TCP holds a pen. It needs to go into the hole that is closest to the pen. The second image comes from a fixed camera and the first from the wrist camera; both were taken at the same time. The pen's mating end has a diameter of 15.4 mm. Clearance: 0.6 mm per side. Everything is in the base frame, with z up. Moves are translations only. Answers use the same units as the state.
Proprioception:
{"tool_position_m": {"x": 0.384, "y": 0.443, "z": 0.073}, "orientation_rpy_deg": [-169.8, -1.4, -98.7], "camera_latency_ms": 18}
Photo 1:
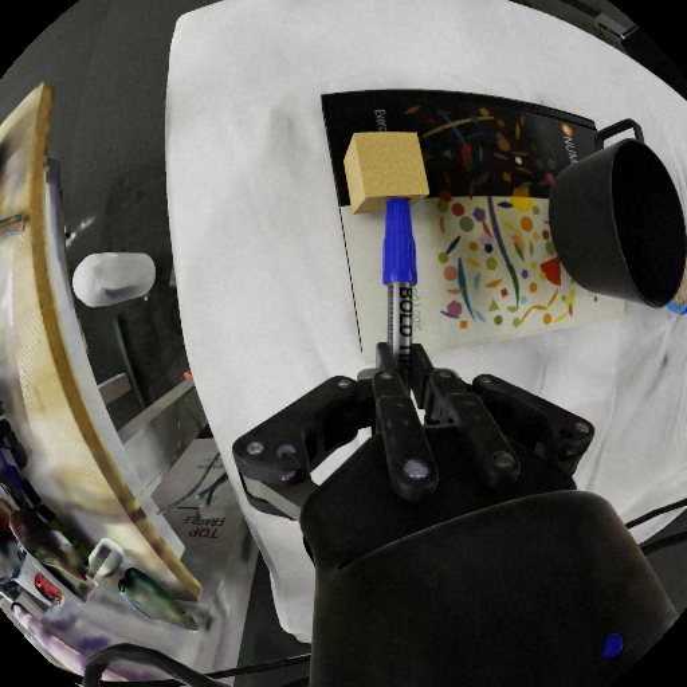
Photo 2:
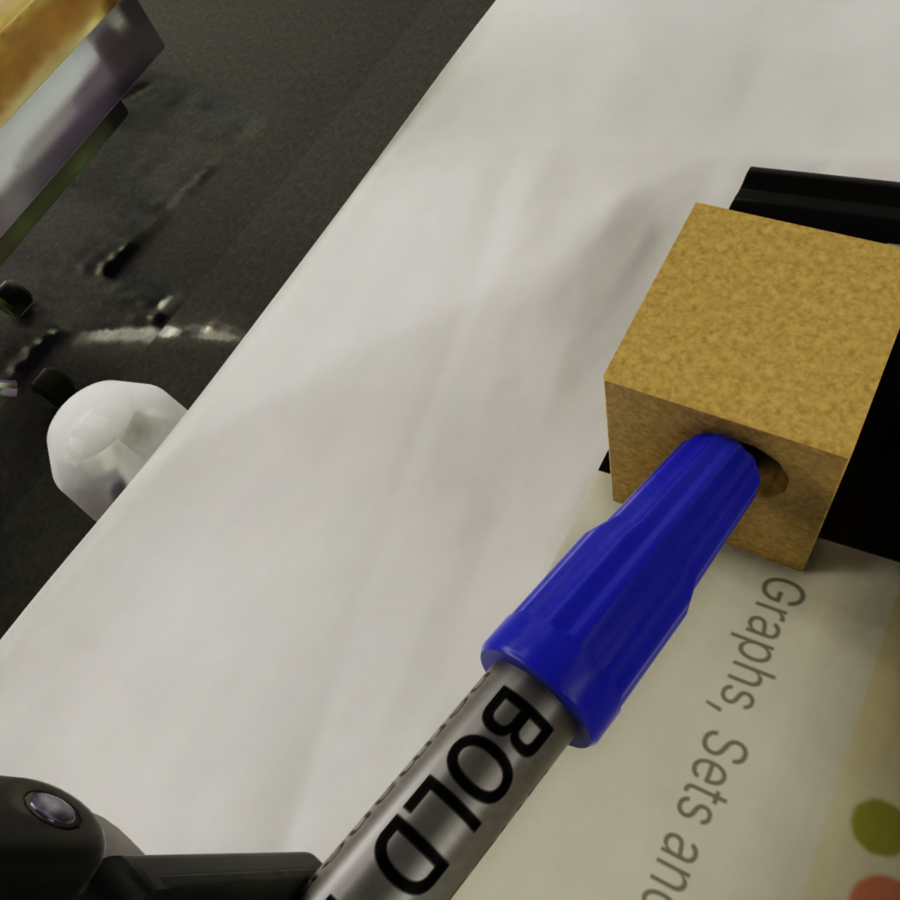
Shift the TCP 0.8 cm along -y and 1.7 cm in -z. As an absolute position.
{"x": 0.384, "y": 0.435, "z": 0.056}
